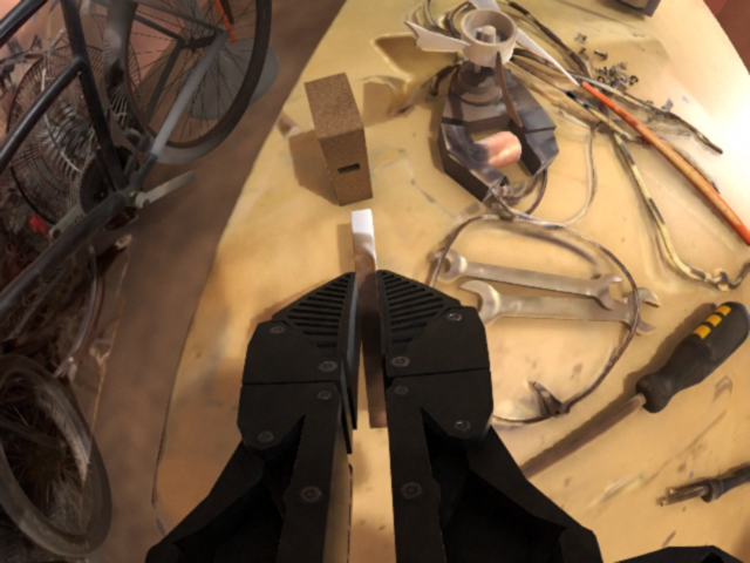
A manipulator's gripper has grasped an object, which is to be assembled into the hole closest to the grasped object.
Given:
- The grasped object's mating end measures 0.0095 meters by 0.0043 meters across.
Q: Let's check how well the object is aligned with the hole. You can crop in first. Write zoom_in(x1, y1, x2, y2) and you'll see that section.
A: zoom_in(310, 120, 470, 280)
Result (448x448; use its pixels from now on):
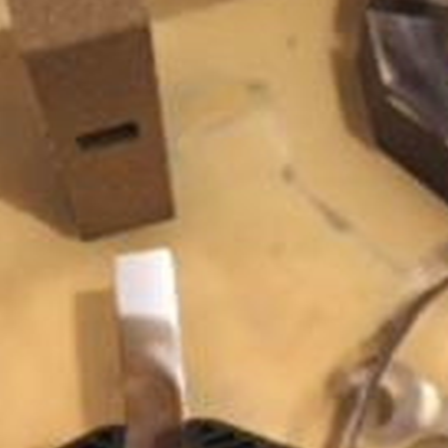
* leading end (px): (141, 257)
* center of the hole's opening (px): (107, 137)
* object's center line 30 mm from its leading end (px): (157, 431)
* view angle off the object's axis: 65 degrees
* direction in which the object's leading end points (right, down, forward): [-0.09, -0.97, 0.24]
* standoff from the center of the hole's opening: 2.04 cm
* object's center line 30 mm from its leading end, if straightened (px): (190, 425)
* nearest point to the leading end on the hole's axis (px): (137, 241)
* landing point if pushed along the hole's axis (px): (112, 155)
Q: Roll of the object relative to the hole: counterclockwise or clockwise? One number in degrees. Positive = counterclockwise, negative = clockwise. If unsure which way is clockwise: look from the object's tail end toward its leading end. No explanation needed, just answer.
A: +7
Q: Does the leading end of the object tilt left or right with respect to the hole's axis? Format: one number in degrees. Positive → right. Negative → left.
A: +10
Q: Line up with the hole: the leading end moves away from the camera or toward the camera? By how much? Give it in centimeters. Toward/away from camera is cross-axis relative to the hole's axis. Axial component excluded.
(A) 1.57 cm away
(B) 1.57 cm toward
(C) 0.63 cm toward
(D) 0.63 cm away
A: C
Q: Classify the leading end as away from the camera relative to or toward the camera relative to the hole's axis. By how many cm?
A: away, 0.63 cm
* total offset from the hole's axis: 0.63 cm
